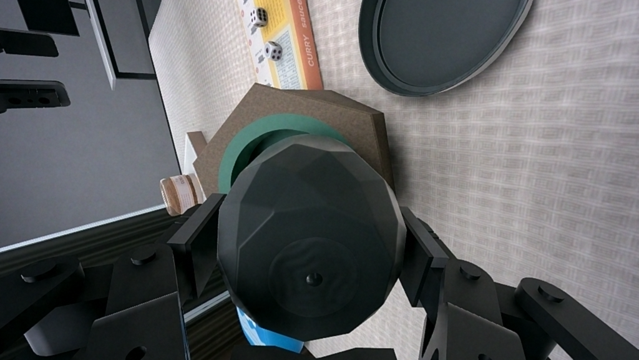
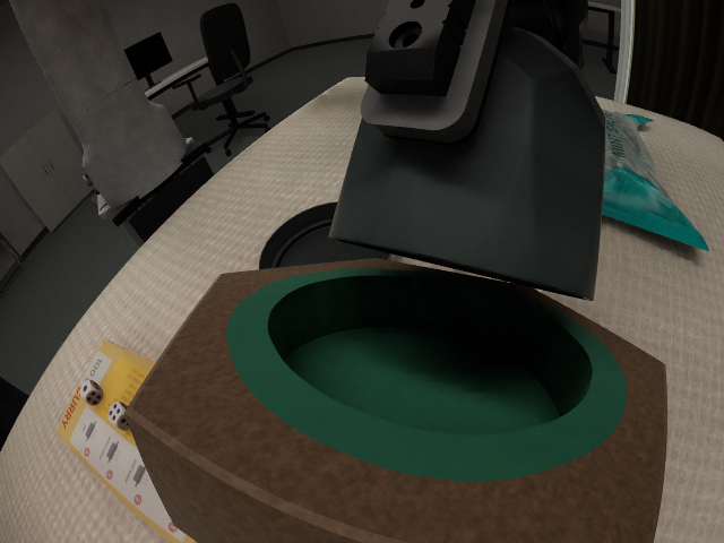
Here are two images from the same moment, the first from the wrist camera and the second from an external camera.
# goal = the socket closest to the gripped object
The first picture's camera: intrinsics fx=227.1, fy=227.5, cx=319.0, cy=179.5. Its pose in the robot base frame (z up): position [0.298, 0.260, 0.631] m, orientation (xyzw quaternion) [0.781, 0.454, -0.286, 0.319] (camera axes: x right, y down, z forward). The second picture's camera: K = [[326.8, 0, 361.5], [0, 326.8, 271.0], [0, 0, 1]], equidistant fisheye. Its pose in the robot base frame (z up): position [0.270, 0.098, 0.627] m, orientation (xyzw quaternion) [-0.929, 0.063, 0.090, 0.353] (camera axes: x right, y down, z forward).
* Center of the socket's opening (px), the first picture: [289, 194]
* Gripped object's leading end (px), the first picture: [309, 201]
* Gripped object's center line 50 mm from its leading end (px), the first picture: [312, 249]
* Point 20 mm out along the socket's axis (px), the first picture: [278, 205]
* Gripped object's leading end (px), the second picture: [461, 269]
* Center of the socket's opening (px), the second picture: [435, 322]
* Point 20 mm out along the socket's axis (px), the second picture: [449, 241]
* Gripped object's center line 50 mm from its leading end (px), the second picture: [490, 107]
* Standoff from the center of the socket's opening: 11.0 mm
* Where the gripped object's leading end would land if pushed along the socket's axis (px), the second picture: [454, 306]
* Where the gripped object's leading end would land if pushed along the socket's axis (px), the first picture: [313, 195]
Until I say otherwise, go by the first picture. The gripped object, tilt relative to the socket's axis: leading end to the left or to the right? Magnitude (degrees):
Left, 13°
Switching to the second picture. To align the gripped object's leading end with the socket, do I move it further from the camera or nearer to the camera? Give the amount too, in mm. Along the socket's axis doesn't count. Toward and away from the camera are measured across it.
Nearer, 14.8 mm
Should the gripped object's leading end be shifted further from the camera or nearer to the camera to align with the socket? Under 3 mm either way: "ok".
Nearer
